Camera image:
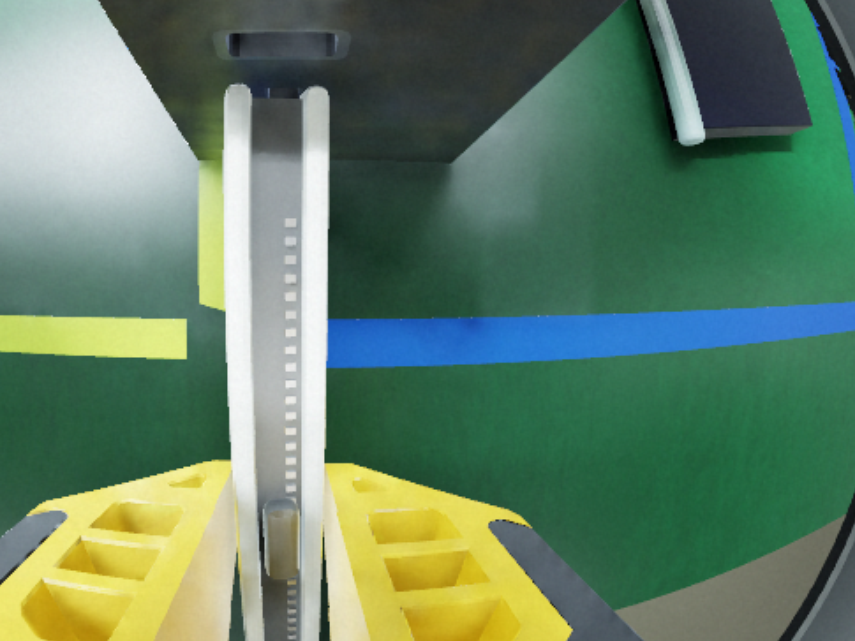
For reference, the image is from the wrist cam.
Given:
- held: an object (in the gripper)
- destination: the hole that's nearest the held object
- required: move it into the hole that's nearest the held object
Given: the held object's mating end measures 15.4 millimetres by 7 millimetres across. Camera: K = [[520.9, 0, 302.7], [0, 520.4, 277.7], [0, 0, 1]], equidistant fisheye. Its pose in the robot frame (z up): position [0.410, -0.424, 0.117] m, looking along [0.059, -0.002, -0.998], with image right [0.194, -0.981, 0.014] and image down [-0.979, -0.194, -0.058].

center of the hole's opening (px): [281, 44]
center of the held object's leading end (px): [275, 87]
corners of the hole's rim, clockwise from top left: [223, 33], [338, 32], [334, 57], [229, 57]
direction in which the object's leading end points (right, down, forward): [0.00, -0.99, -0.17]
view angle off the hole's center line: 61 deg
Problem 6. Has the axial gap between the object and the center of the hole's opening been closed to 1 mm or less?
no
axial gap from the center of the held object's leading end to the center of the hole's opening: 5 mm
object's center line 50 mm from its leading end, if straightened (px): [274, 426]
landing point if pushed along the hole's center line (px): [276, 59]
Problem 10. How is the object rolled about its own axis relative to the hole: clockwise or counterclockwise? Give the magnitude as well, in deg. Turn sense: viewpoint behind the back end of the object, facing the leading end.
clockwise, 9 deg
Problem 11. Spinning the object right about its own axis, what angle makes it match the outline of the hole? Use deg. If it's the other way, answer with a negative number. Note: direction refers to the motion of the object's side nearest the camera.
-9
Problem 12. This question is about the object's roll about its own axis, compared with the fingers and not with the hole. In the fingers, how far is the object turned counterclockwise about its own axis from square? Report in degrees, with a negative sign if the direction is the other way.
-10
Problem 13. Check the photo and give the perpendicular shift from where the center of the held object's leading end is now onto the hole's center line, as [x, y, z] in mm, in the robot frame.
[0.2, -0.9, 4.8]
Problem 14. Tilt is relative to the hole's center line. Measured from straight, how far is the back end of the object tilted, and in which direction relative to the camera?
13°, away from the camera
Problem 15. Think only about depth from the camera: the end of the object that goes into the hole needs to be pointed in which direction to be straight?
Away from the camera
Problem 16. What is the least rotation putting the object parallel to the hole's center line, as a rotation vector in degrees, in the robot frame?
[-3, 13, 0]
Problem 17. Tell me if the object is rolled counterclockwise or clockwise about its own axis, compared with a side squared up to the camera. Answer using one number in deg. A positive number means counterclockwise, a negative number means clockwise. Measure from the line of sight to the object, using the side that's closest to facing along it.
-7
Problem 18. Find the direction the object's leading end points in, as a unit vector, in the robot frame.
[0.96, 0.19, 0.22]
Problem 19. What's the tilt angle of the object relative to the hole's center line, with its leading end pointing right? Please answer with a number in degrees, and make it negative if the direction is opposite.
0
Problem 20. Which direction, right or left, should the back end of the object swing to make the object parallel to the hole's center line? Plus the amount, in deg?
0 deg
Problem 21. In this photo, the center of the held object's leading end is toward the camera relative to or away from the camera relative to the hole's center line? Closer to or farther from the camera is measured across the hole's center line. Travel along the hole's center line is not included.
away
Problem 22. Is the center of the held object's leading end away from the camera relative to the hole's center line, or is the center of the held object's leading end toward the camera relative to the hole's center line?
away
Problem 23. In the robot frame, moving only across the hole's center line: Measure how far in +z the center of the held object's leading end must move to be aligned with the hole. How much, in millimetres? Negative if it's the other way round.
5
